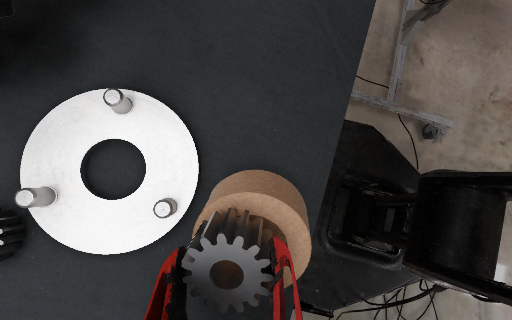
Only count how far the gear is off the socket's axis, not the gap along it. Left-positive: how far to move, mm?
-8.9 mm

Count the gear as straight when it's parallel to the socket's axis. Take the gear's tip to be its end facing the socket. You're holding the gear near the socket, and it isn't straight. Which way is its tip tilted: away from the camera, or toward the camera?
away

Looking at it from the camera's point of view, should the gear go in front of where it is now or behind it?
behind
